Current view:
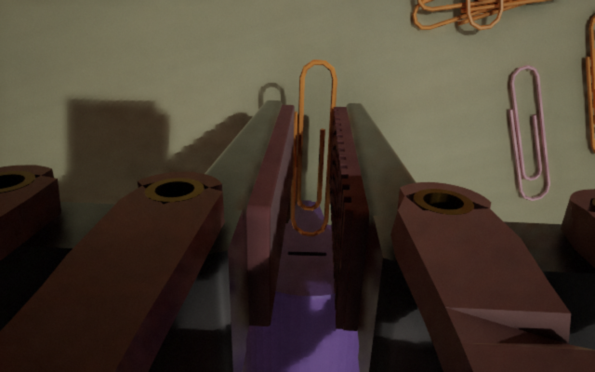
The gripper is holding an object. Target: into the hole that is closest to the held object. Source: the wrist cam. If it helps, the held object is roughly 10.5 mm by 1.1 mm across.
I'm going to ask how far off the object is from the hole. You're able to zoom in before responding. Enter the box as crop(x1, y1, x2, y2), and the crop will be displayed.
crop(250, 130, 420, 300)
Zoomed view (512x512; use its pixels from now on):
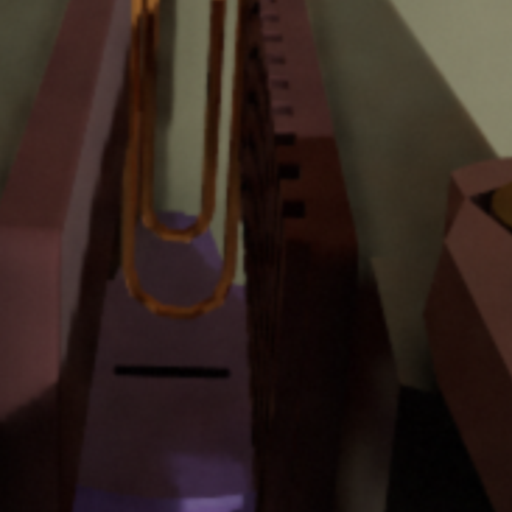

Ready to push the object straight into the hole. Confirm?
No. Turn the object 6° anticlockwise, as seen from its rear end. Then slide it straight in.

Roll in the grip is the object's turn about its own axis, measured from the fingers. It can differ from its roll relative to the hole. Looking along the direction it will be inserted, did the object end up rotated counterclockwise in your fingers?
No

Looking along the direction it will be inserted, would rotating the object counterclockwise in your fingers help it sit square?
Yes

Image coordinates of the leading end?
[175, 317]

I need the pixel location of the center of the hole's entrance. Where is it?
[171, 371]

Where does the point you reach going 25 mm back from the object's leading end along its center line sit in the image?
[186, 59]

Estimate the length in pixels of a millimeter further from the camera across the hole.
5.6

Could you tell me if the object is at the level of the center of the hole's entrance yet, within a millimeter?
No

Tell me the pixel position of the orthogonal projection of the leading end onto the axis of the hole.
[173, 318]

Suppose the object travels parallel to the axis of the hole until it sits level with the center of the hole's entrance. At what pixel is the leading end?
[174, 371]
